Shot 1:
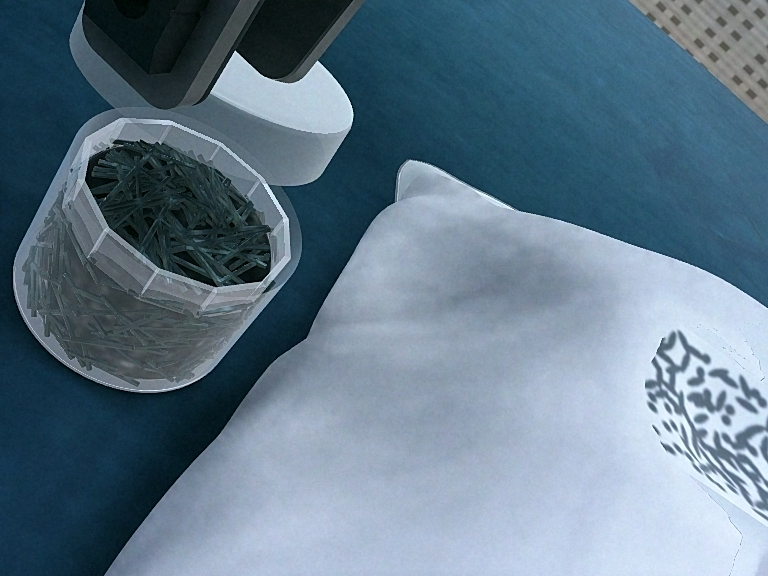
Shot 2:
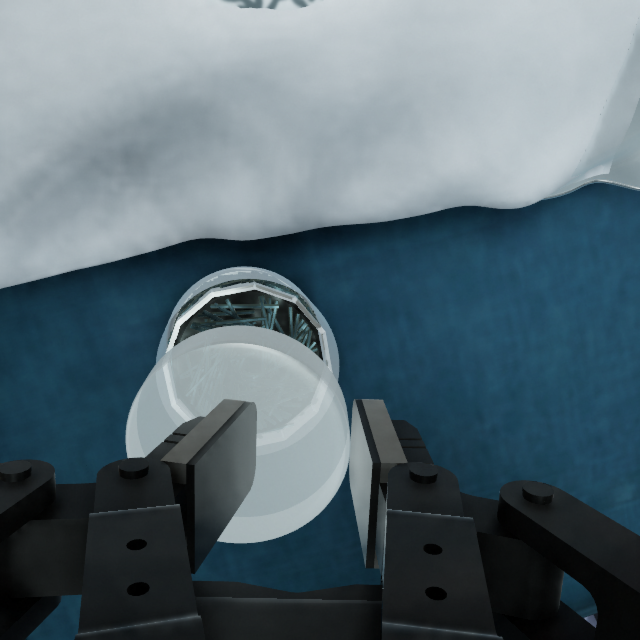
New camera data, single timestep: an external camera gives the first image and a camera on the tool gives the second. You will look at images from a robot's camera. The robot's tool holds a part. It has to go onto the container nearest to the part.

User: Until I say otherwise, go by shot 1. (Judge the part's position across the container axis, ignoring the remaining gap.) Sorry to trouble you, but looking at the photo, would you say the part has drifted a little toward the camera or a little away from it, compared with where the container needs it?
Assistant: away
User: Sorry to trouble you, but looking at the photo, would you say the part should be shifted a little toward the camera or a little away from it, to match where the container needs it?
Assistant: toward
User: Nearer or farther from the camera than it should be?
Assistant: farther
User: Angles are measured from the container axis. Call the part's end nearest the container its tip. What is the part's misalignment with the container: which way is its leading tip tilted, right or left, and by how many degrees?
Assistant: Right, 4 degrees
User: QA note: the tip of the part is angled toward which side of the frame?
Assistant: Right
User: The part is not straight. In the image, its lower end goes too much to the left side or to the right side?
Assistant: right
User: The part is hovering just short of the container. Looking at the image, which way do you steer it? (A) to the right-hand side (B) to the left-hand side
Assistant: A
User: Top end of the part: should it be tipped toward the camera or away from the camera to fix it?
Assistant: toward
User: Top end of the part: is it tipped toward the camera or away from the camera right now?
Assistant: away
